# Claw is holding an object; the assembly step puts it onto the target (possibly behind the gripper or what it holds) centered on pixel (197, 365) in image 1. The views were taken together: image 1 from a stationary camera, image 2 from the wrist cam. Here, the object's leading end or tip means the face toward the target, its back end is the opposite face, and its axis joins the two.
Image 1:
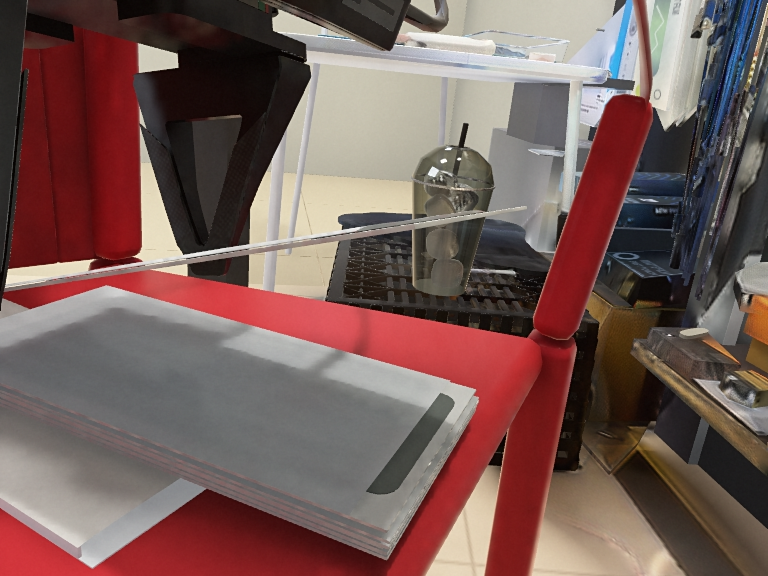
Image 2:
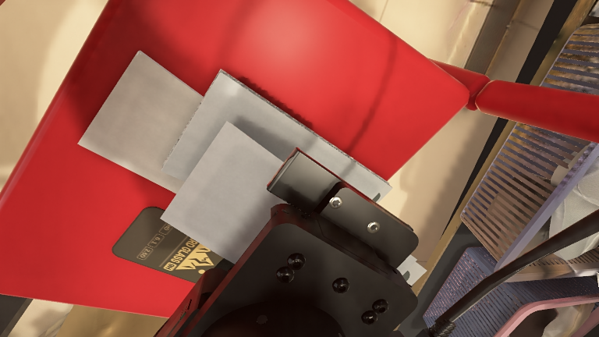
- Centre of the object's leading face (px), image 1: (188, 262)
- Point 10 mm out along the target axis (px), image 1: (197, 338)
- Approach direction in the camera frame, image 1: [-0.10, 0.94, 0.32]
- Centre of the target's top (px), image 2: (290, 180)
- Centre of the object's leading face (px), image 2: (299, 244)
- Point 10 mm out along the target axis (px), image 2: (292, 187)
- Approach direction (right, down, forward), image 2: [-0.21, -0.51, 0.84]
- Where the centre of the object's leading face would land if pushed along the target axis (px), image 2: (288, 205)
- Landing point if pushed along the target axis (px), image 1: (188, 402)
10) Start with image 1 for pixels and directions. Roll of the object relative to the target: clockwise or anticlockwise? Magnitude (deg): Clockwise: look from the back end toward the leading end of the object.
Clockwise, 2.0°
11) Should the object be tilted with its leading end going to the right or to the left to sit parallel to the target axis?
Left
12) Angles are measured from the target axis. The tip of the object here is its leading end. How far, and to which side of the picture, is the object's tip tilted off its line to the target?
10.0° to the right
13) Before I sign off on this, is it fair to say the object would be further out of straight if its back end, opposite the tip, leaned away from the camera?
Yes
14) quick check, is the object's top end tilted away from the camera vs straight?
yes
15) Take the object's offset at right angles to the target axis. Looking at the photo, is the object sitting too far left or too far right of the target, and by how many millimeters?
Too far left, 2.8 mm
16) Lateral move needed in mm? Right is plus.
2.8 mm
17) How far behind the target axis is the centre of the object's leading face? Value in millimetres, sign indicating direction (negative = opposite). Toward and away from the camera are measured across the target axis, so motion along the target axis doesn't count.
-25.7
